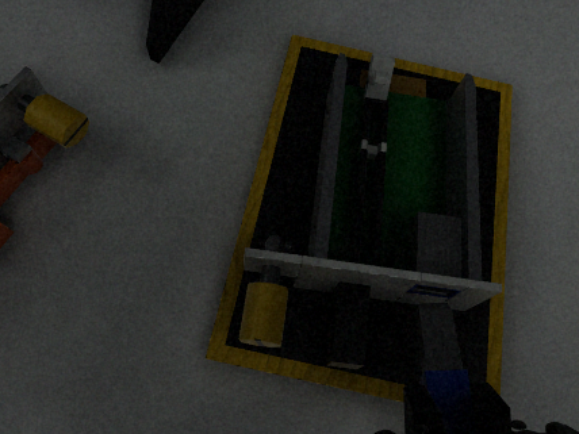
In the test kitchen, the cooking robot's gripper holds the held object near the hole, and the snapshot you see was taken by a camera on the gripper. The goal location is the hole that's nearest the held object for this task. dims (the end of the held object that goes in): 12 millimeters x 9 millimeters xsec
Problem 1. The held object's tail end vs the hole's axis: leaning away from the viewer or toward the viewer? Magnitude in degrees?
toward, 6 degrees

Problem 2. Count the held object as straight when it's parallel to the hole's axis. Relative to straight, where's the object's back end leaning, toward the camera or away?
It's leaning toward the camera.

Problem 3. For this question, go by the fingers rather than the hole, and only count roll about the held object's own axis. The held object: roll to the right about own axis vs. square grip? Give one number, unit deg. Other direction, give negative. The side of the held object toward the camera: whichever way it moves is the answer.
0

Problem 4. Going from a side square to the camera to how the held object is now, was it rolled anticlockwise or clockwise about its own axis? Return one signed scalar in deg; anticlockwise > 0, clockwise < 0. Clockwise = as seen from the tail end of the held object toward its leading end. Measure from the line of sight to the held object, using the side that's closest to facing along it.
-13

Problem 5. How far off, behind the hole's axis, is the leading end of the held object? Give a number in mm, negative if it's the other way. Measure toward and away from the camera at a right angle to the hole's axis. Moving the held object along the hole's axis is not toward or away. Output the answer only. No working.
-3

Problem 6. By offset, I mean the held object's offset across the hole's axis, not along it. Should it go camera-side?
No.

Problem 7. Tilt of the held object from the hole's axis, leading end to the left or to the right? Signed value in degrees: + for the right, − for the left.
-9

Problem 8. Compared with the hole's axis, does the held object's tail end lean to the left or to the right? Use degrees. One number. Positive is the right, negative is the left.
9

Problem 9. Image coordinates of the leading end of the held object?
(431, 306)

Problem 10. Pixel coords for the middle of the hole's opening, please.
(433, 291)

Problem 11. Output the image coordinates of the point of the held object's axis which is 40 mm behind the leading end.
(451, 431)

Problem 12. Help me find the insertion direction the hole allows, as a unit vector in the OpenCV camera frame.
[0.11, -0.87, 0.47]

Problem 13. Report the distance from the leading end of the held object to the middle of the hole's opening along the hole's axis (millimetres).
6 mm

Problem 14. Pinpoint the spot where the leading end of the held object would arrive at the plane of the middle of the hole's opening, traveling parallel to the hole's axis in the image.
(431, 289)

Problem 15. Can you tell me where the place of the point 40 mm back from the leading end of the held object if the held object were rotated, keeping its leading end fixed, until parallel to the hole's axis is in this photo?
(430, 431)

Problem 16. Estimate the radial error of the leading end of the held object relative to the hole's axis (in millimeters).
3 mm
